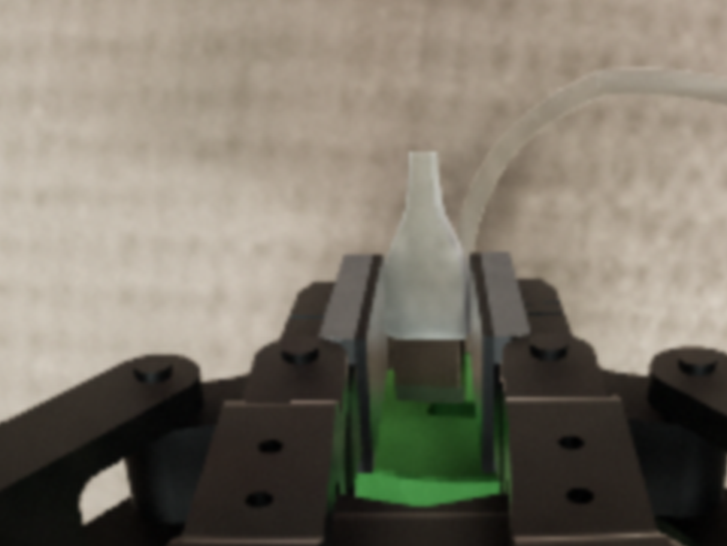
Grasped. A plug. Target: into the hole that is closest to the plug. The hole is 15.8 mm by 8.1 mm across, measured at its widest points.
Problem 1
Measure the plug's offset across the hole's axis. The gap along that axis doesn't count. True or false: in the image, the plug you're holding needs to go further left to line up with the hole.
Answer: False
